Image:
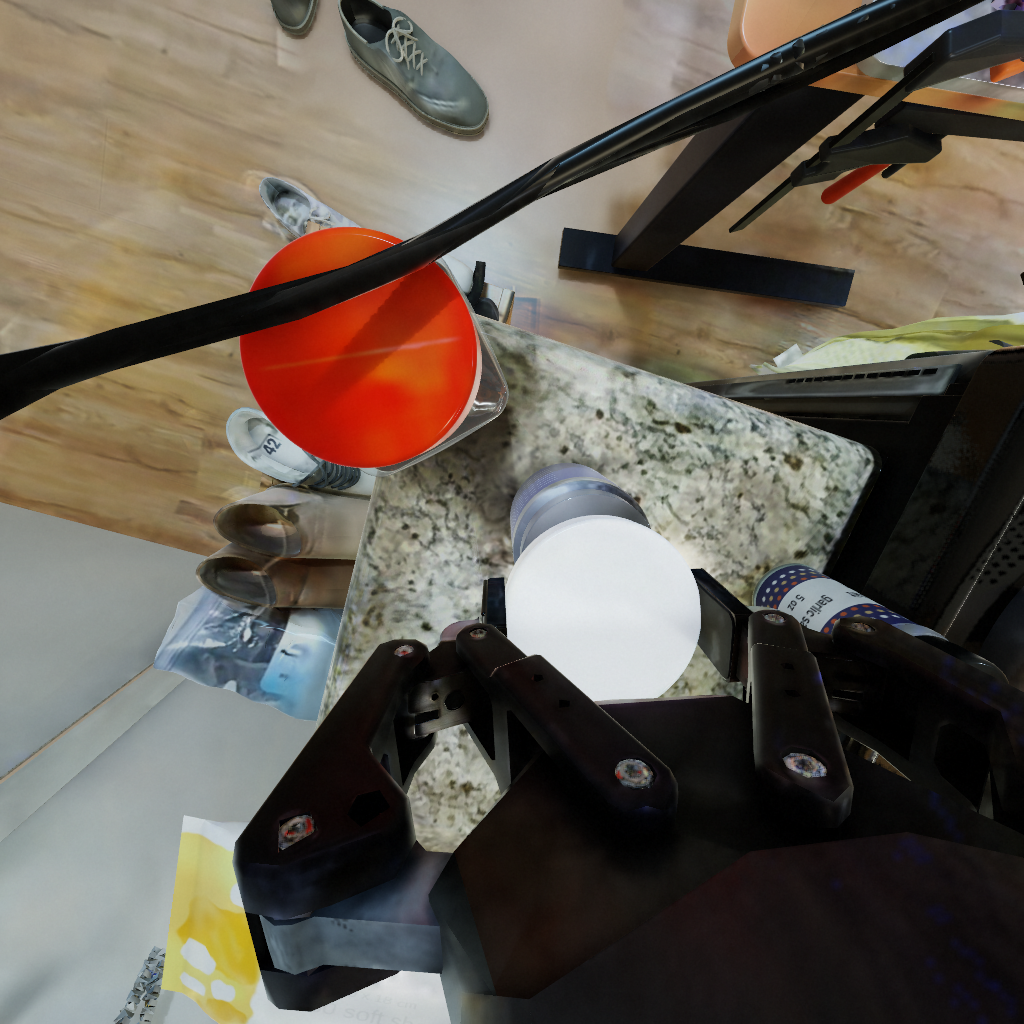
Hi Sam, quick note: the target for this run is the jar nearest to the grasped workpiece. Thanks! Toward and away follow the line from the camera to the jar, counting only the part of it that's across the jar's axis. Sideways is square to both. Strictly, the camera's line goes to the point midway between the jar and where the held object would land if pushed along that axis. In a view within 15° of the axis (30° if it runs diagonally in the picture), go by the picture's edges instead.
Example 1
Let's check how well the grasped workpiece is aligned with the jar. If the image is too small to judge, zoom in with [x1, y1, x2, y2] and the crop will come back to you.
[430, 370, 820, 760]
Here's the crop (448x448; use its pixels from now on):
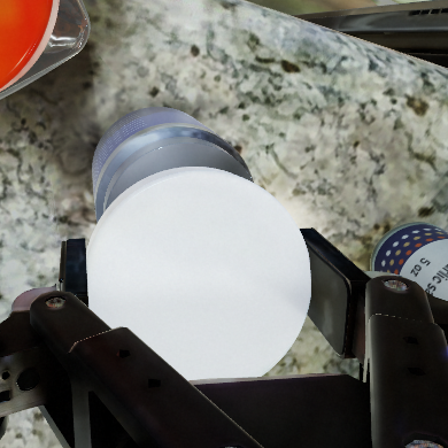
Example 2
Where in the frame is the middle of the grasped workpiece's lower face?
[191, 274]
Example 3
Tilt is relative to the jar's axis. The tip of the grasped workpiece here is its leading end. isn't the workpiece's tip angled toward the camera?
no
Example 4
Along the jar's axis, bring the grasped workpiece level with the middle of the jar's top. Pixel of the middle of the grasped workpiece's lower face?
[170, 231]
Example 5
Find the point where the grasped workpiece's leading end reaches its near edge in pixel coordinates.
[138, 179]
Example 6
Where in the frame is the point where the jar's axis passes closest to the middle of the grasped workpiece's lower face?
[206, 260]
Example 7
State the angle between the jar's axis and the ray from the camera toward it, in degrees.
23
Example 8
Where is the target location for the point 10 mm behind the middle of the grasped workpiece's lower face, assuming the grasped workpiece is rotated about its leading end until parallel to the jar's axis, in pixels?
[198, 290]
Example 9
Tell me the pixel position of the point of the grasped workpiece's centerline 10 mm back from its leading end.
[198, 283]
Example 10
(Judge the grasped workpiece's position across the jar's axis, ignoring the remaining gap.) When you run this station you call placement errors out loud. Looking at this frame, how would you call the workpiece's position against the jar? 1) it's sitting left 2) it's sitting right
1
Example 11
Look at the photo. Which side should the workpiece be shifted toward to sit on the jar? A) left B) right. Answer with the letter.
B
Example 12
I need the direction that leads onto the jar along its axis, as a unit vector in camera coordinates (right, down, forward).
[-0.03, -0.23, 0.97]
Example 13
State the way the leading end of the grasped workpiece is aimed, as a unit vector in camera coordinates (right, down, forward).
[-0.01, -0.05, 1.00]
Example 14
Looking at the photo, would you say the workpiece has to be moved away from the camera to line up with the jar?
No
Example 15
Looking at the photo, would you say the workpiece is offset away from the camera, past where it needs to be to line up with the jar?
Yes
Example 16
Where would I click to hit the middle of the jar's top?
[182, 219]
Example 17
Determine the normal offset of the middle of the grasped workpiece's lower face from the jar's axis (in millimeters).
6
